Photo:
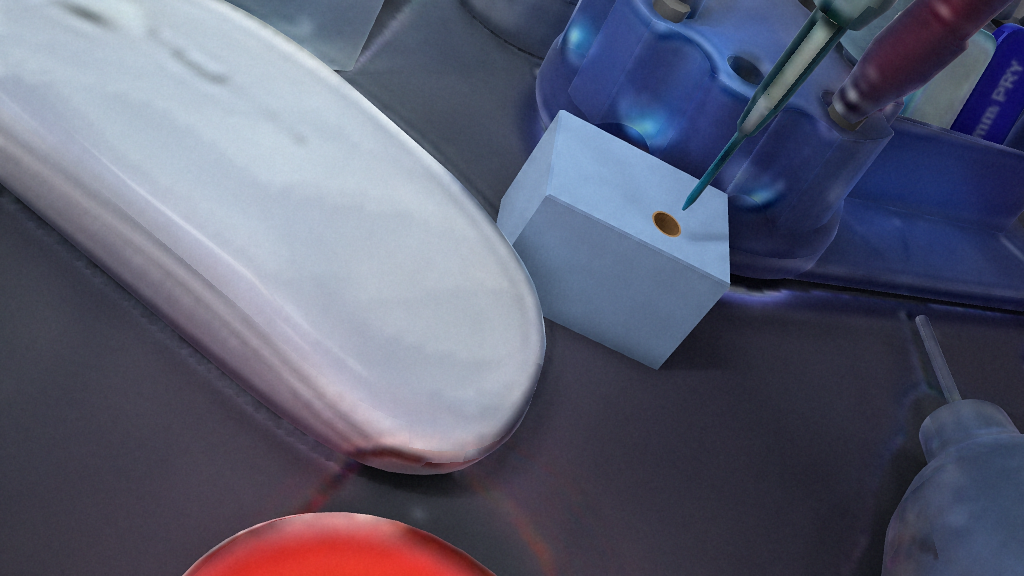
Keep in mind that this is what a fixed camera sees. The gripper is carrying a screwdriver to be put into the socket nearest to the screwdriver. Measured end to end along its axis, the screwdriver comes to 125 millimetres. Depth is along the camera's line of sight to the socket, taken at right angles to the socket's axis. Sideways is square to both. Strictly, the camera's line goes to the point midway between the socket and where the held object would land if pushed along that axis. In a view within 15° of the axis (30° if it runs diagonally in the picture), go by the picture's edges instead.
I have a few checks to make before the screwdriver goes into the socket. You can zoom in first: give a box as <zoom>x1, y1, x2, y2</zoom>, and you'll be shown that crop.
<zoom>600, 70, 830, 300</zoom>
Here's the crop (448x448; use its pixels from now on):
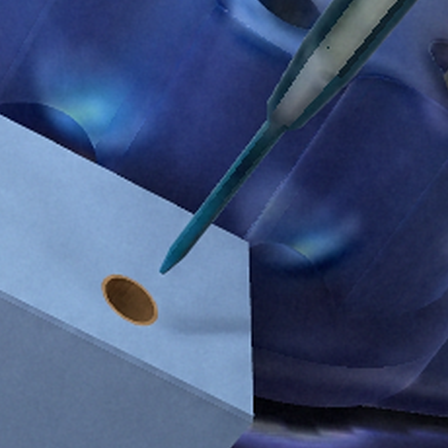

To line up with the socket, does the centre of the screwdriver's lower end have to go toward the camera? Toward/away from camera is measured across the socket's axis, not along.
no

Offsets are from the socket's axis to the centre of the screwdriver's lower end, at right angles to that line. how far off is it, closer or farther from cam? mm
closer, 4 mm
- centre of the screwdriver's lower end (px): (161, 272)
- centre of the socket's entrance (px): (130, 299)
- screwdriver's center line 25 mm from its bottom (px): (327, 56)
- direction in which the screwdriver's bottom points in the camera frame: [-0.46, 0.66, 0.59]
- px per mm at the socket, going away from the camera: 5.7
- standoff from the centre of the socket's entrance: 0.6 cm
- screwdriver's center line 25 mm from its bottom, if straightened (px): (328, 61)
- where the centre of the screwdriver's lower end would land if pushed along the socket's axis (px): (123, 321)
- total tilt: 1°
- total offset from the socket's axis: 0.4 cm
